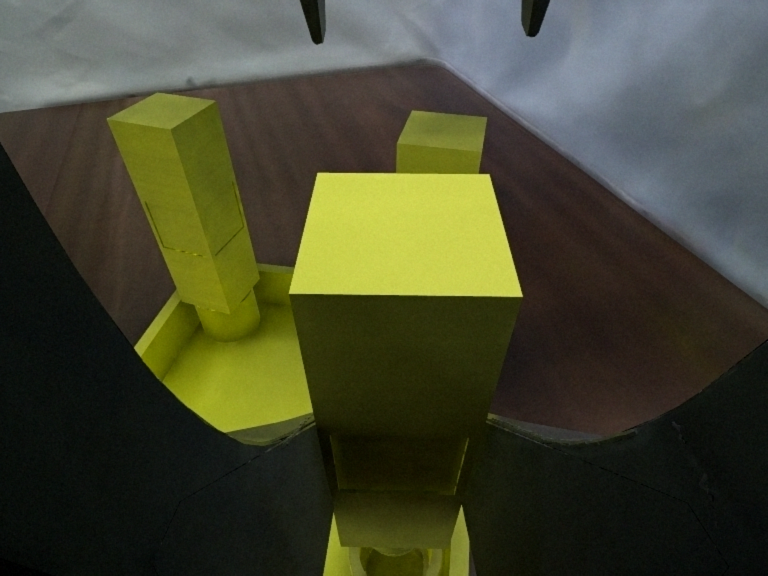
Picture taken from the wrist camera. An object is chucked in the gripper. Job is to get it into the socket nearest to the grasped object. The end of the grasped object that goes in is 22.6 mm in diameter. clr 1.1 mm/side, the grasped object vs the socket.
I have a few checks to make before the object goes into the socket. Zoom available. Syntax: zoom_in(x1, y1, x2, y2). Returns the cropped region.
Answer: zoom_in(230, 306, 500, 576)
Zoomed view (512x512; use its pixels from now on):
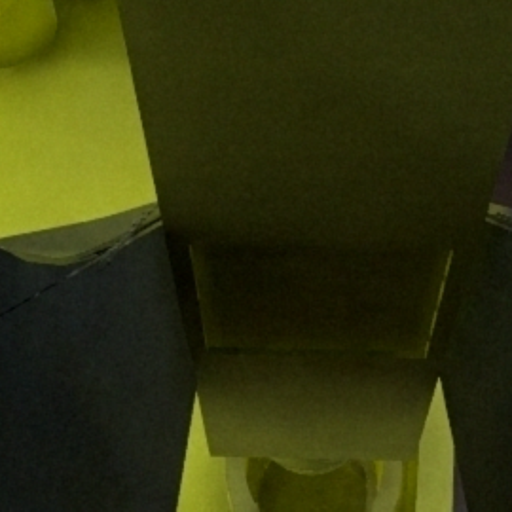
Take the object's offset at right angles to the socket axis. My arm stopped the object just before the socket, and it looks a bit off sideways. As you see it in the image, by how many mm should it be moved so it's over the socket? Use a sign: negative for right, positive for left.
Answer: -0.8 mm
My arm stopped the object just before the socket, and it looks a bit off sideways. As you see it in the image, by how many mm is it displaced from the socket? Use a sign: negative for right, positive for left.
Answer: +0.8 mm
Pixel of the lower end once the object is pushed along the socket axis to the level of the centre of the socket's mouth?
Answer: [310, 430]
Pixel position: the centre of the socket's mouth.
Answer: [313, 460]
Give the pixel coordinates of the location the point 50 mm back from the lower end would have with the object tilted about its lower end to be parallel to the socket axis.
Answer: [316, 273]
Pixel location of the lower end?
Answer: [311, 412]
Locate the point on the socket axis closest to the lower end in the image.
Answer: [314, 443]
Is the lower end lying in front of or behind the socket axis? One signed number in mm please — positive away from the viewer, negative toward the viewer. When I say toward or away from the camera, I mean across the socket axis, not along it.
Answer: 5.0
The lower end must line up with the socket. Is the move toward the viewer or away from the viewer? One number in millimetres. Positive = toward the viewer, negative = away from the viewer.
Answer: 5.0
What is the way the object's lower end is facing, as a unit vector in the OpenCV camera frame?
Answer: [0.00, 0.72, 0.70]
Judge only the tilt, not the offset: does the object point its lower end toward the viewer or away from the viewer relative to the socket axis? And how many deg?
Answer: away, 1°
